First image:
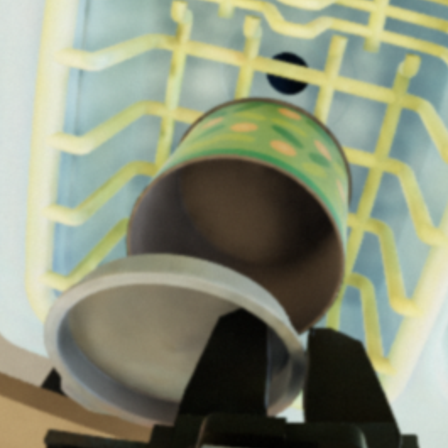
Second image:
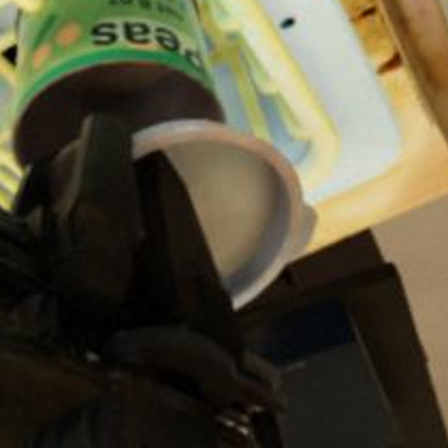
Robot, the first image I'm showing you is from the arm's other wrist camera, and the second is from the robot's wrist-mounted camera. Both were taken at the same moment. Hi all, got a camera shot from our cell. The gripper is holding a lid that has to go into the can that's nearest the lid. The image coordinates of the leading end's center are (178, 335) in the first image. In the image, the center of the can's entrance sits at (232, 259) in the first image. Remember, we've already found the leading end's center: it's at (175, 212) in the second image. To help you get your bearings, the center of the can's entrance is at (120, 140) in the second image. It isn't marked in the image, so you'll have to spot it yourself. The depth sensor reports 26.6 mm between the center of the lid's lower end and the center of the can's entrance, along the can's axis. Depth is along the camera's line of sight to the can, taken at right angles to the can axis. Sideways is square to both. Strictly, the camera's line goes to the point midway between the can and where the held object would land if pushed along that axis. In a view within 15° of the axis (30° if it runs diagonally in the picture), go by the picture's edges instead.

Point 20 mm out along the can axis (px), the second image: (126, 194)
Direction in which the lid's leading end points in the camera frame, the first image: [0.08, -0.55, 0.83]
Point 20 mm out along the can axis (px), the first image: (217, 297)

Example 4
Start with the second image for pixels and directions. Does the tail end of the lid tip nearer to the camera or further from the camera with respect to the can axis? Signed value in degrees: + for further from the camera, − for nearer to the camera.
-12
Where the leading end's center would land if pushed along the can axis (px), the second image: (162, 138)

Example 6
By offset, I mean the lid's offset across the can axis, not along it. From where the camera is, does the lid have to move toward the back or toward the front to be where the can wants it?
front

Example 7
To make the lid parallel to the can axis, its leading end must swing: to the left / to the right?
Right

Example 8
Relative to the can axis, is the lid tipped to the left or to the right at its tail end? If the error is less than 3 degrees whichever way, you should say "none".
Right
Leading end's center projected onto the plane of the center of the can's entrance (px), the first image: (202, 282)

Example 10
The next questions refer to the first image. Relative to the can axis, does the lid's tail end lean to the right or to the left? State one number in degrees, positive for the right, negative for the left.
9

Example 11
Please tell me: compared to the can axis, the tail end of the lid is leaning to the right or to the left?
Right
